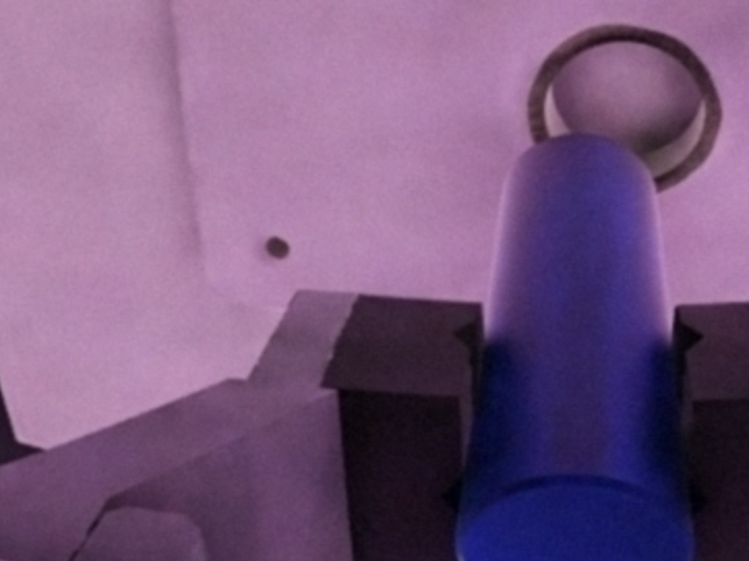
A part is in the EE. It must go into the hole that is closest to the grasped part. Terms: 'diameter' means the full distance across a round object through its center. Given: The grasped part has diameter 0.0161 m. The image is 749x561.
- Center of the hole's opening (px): (624, 115)
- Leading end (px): (579, 197)
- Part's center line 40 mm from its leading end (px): (574, 466)
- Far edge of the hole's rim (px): (614, 185)
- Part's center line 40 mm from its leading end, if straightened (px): (532, 456)
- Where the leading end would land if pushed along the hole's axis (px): (590, 134)

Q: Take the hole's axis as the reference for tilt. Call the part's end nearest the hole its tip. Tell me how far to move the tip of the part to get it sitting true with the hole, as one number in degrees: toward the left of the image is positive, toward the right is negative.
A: -4°

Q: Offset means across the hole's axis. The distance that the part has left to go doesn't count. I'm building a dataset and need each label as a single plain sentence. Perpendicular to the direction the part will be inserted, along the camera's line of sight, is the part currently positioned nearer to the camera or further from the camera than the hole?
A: It is positioned further from the camera.

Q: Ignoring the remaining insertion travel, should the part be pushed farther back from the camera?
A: No.
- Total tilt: 5°
